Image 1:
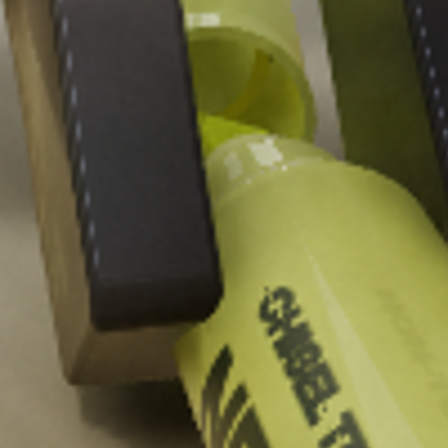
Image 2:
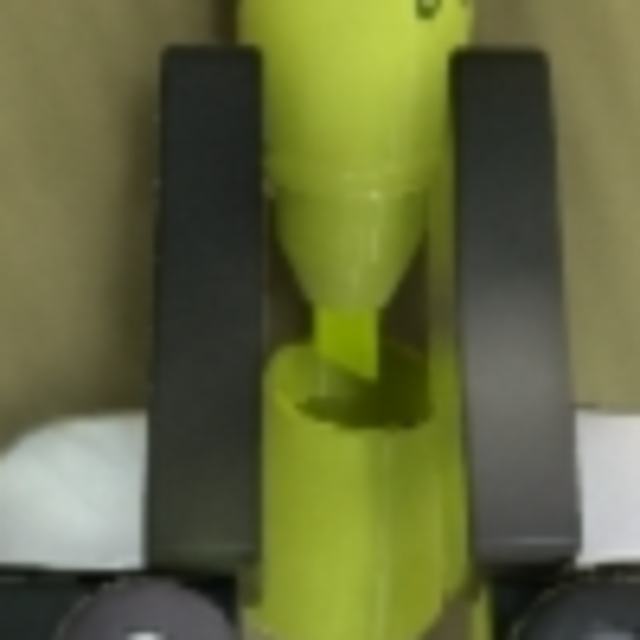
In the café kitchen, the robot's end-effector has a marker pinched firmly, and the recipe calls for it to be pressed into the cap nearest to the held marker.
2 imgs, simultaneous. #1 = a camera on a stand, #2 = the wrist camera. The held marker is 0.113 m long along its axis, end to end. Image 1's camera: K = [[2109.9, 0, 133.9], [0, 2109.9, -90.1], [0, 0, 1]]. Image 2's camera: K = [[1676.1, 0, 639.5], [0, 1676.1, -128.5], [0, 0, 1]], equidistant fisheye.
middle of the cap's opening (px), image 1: (209, 126)
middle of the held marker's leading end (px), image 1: (210, 131)
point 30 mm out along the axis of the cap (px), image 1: (289, 352)
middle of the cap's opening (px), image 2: (355, 381)
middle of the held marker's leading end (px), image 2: (357, 372)
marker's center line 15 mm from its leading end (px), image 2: (361, 210)
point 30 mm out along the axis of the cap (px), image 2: (390, 44)
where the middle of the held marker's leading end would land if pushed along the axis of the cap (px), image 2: (356, 382)
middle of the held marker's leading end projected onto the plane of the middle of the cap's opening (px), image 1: (208, 126)
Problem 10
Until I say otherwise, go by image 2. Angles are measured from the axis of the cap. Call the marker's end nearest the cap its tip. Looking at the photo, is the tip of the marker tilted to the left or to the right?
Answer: To the right.
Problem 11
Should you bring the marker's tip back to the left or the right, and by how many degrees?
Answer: The left, 4°
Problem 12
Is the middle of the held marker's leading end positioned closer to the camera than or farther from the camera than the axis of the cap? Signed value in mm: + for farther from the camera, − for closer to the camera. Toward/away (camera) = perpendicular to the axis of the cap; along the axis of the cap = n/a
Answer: -0.1
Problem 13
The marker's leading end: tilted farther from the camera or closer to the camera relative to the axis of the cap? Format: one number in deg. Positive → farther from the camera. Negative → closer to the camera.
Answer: 0
